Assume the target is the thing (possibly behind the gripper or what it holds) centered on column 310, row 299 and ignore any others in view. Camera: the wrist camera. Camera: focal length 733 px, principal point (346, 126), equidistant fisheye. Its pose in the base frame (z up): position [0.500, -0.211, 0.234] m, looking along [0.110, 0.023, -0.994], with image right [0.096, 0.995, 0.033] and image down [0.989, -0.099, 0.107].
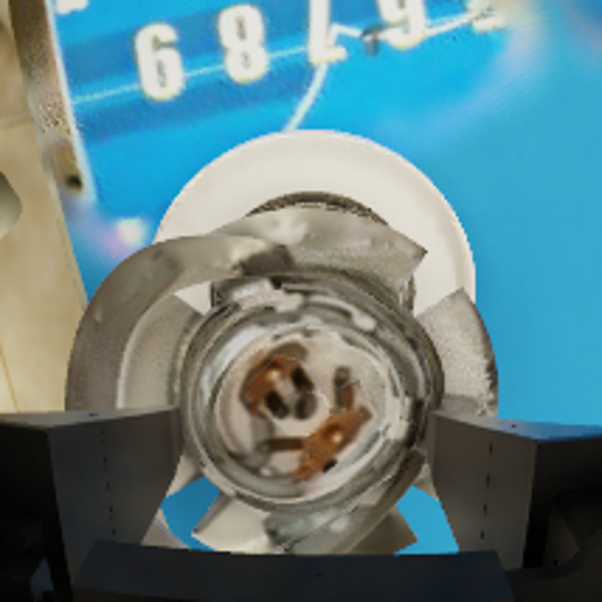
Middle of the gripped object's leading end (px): (305, 400)
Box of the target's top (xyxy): [146, 133, 475, 442]
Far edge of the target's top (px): (304, 443)
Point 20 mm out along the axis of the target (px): (309, 322)
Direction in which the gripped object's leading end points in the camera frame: [-0.03, 0.12, 0.99]
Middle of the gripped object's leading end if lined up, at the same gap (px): (307, 366)
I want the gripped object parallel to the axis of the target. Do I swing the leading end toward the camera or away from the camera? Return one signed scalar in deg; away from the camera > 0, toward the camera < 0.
-13
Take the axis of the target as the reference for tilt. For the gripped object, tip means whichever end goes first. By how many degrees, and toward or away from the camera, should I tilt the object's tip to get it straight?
13 degrees, toward the camera.
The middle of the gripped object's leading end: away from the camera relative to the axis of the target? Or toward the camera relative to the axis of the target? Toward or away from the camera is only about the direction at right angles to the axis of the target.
Away
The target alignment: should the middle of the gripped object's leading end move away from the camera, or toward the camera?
Toward
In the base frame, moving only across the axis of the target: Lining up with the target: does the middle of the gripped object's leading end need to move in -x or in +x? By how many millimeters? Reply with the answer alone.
-x, 9.7 mm
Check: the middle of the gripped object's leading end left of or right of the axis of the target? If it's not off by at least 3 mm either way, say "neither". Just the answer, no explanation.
neither
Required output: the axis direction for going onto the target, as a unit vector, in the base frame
[0.00, 0.00, -1.00]
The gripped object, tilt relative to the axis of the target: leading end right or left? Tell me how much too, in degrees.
Right, 1°
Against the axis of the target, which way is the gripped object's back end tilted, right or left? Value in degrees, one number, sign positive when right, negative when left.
-1
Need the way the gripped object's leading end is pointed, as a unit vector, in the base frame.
[0.22, -0.01, -0.98]
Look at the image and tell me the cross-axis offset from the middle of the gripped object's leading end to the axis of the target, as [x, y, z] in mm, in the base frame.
[-9.7, 1.7, 0.0]
